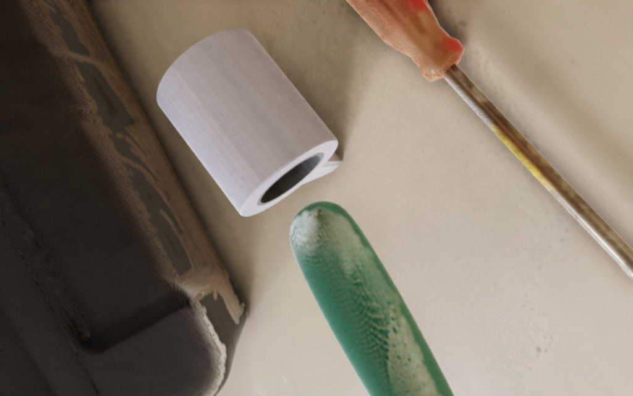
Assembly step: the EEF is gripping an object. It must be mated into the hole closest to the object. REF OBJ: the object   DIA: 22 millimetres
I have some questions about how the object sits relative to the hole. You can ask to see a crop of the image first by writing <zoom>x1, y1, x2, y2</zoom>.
<zoom>170, 46, 520, 396</zoom>
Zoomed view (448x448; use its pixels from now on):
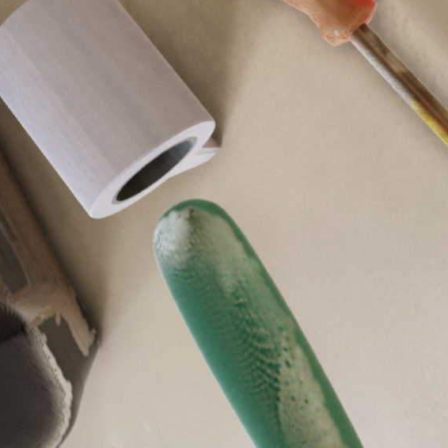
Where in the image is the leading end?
[175, 206]
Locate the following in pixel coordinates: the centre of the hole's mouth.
[154, 171]
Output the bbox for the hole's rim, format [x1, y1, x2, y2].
[116, 140, 192, 200]
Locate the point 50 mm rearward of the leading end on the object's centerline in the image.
[287, 401]
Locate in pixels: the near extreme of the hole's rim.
[148, 162]
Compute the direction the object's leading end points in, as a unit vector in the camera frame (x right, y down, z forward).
[-0.48, -0.83, 0.27]
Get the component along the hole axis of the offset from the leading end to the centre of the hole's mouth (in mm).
12.9 mm
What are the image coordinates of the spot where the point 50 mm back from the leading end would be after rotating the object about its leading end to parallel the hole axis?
[310, 380]
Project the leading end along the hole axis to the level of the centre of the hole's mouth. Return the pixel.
[142, 164]
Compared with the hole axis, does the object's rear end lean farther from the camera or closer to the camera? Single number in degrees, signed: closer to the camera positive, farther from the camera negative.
+8
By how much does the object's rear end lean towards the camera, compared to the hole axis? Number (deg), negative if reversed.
+8
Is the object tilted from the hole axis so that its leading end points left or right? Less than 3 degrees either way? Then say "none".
Right
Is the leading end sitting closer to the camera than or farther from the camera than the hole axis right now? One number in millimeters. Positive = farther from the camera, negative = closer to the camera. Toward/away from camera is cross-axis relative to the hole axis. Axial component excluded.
-15.4
